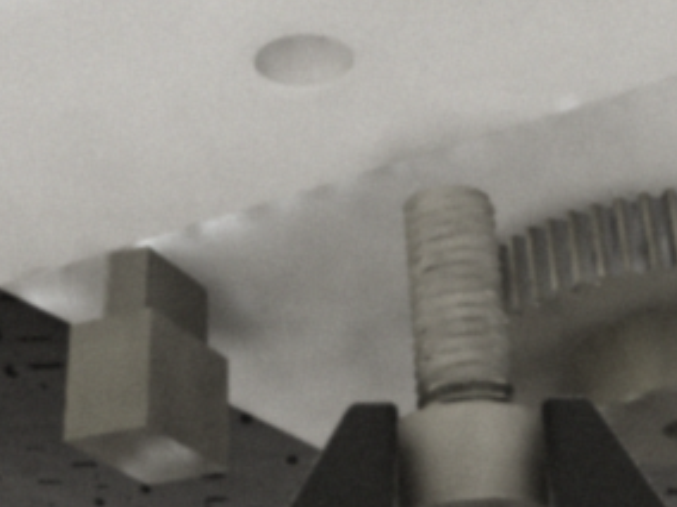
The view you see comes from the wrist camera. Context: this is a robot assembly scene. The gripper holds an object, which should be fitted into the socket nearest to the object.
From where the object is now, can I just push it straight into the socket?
No. Move the object 0.0123 m to the left and 0.0054 m nearer to the camera. Then guide it straight in.
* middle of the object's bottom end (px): (448, 205)
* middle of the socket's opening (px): (304, 63)
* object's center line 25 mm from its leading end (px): (472, 480)
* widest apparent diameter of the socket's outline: 98 px
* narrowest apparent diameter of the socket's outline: 53 px
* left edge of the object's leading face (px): (402, 208)
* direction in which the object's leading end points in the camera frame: [-0.02, -0.86, 0.51]
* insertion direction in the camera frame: [-0.01, -0.86, 0.52]
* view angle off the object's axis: 63.5 deg
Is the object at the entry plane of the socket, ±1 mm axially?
no
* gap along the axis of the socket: 0.0126 m
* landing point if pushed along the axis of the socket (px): (438, 86)
